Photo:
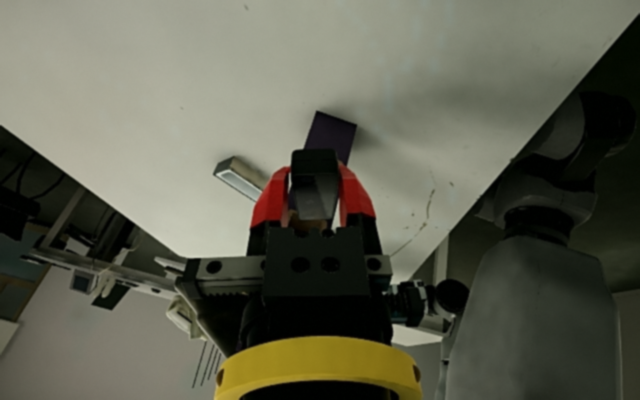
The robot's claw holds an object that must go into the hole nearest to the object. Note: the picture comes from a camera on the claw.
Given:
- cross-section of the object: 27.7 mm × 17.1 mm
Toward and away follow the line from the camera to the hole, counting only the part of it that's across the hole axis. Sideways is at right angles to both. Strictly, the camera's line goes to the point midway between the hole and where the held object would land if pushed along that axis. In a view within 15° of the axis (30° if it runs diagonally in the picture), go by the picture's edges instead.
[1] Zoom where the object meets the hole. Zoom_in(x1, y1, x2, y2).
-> zoom_in(250, 110, 410, 270)
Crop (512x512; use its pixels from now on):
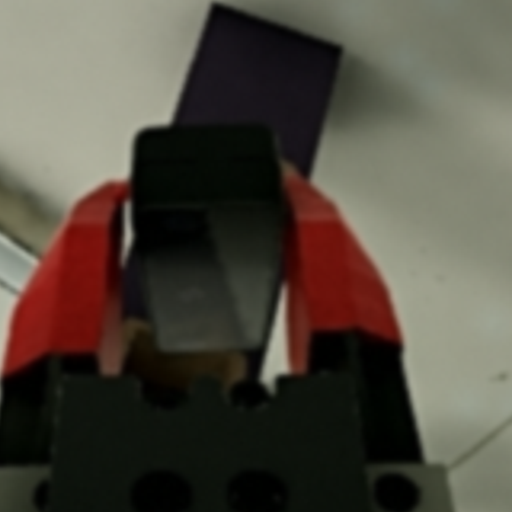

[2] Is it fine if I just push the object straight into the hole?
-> Not yet. Tilt the object's tail end 9° to the right and 9° further from the camera, pivoting on its leading end. Roll it 17° clockwise, as seen from its tail end. Shift the object 1.1 mm to the left and 8.9 mm nearer to the camera. Then guide it straight in.

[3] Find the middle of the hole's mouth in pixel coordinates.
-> (175, 376)

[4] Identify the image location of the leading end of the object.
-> (208, 321)

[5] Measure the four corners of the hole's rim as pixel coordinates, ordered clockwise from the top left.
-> (131, 325), (238, 360), (220, 427), (110, 392)

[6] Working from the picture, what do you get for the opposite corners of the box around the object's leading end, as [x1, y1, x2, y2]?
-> [160, 289, 258, 355]

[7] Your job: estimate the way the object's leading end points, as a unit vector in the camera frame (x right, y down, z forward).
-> [-0.01, 0.34, 0.94]

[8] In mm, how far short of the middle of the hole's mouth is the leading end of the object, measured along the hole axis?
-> 21.5 mm

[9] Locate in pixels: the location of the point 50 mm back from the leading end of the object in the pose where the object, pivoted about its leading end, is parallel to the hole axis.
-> (255, 233)

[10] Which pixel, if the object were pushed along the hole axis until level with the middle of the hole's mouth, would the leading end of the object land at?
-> (193, 351)
